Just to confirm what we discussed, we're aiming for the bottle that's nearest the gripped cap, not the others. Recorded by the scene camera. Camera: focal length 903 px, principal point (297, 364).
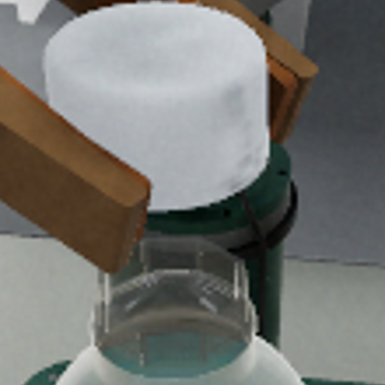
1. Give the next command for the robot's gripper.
Shift the gripped cap 4.8 mm to the near side. Then guide it straight on.

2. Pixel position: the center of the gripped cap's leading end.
(163, 151)

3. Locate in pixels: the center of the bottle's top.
(171, 281)

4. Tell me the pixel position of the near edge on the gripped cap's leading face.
(167, 213)

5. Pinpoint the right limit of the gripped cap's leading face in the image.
(268, 147)

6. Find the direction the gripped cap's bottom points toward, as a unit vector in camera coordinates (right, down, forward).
[-0.04, 0.71, 0.70]

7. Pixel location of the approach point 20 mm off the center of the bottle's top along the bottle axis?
(165, 170)

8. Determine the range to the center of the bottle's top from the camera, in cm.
14.3 cm

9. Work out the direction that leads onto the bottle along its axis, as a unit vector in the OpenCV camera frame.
[-0.05, 0.71, 0.70]

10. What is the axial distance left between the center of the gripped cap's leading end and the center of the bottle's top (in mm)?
20.2

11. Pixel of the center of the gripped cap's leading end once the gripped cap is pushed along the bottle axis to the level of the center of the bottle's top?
(170, 261)

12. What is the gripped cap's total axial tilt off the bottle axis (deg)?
1
